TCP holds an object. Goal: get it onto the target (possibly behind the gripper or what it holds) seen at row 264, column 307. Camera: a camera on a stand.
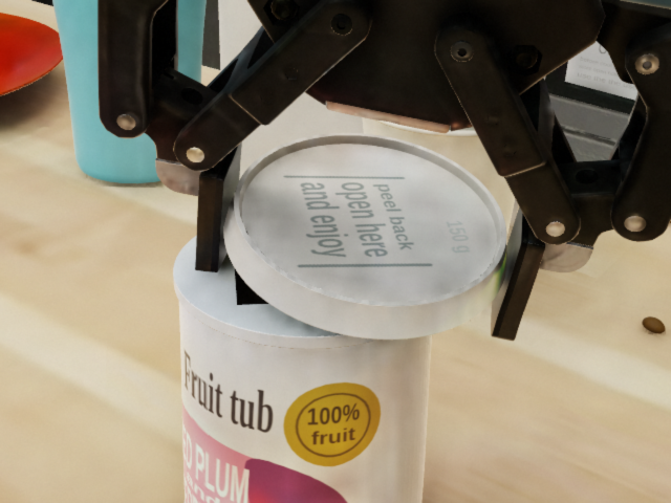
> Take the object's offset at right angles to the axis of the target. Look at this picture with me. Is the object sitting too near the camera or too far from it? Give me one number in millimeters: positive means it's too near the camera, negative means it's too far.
+2 mm
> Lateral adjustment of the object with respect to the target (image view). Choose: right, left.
Left
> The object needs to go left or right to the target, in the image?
Left
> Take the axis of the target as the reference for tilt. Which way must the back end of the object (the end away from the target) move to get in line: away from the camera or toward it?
Away from the camera
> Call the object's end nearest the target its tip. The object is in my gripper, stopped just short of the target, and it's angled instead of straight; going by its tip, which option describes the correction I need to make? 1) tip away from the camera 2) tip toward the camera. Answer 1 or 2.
2
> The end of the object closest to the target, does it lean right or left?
It leans left.
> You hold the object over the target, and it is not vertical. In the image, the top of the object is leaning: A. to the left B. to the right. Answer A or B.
B
